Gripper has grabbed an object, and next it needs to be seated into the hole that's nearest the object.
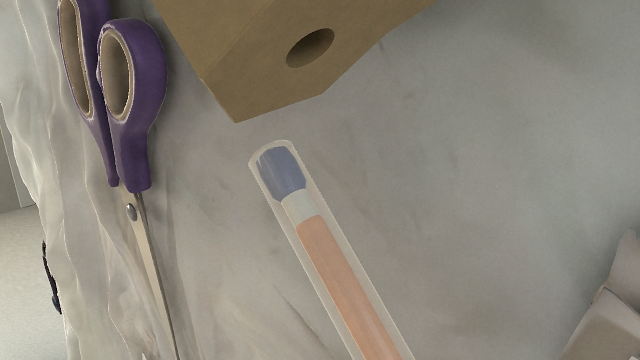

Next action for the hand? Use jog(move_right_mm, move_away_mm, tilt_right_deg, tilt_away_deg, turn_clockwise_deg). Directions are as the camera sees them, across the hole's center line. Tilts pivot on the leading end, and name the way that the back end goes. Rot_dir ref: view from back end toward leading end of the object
jog(15.0, 5.4, 3, 1, 0)

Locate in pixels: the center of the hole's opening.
(310, 48)

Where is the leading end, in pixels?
(268, 151)

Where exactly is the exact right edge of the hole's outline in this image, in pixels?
(334, 32)

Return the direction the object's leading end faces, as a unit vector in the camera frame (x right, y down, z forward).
[-0.48, -0.84, 0.26]

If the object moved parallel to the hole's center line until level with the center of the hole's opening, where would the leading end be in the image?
(227, 86)
